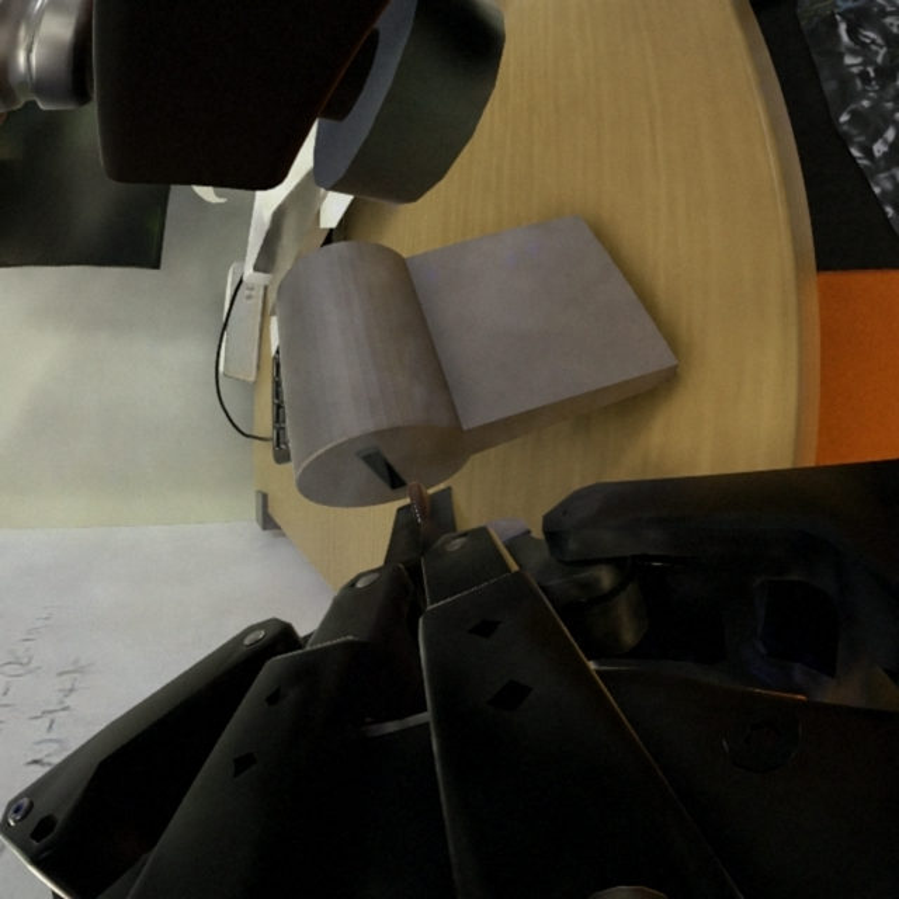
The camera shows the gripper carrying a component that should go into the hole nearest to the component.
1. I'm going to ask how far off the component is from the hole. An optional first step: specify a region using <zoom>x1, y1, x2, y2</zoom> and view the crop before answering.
<zoom>330, 380, 480, 530</zoom>
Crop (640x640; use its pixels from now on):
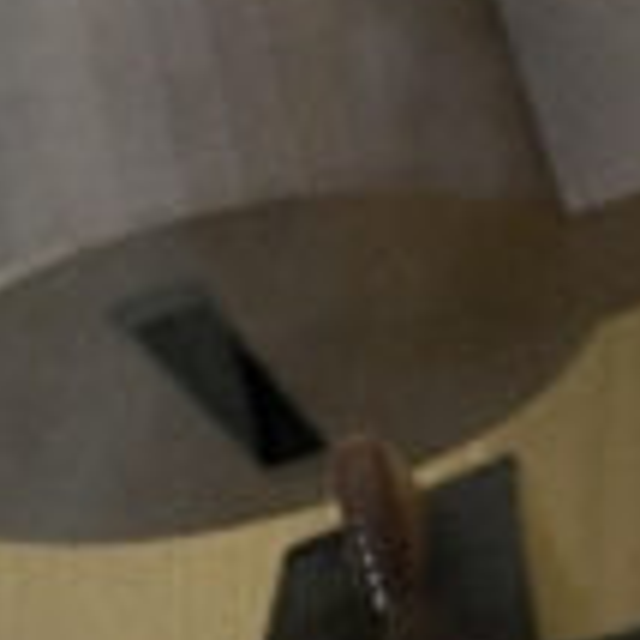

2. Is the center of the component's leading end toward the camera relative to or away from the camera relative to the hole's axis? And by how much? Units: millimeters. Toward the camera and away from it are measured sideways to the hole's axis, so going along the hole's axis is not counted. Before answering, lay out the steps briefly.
Leading end at (394, 488), hole at (239, 394)
Gap along the axis ≈ 9.1 mm
Pushed straight in, it lands at (353, 339)
Its miss has a component of 24.3 px toward the camera
Scale that way ≈ 7.16 px/mm
Offset = 24.3 / 7.16 = 3.4 mm
So: 3.4 mm toward

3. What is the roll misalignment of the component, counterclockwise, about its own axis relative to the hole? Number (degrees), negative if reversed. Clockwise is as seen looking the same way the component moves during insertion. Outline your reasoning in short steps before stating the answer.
Across its leading end, its midline runs from (368, 496) to (420, 479)
Matched to the hole, that would run from (368, 496) to (419, 479)
So it's rolled about 0°
So: 0

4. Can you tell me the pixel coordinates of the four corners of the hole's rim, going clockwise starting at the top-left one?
(128, 327), (205, 300), (330, 449), (266, 471)

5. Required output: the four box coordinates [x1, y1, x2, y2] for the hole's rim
[128, 300, 330, 471]

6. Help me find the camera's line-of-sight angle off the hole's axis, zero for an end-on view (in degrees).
67
